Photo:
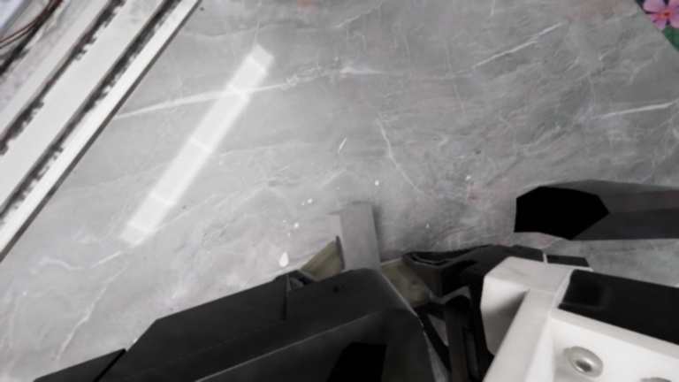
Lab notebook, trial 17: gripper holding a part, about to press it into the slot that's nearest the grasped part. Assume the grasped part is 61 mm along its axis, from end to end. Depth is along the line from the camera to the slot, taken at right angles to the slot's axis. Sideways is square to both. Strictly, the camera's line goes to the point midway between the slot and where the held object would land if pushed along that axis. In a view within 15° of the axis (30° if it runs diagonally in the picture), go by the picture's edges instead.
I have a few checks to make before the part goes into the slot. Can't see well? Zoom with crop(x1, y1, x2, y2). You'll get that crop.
crop(270, 220, 370, 320)
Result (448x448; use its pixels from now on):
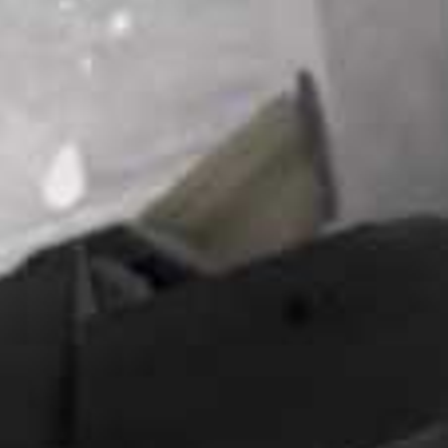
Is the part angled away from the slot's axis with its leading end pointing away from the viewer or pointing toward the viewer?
Away
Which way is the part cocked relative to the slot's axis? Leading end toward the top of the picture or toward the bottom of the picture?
Up
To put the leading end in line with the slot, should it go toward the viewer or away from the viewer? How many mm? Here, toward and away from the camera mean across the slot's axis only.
0.3 mm toward
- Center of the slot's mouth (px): [316, 147]
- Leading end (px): [309, 150]
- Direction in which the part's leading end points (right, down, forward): [0.50, -0.27, 0.82]
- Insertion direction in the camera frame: [0.76, -0.17, 0.63]
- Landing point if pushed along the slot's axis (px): [315, 147]
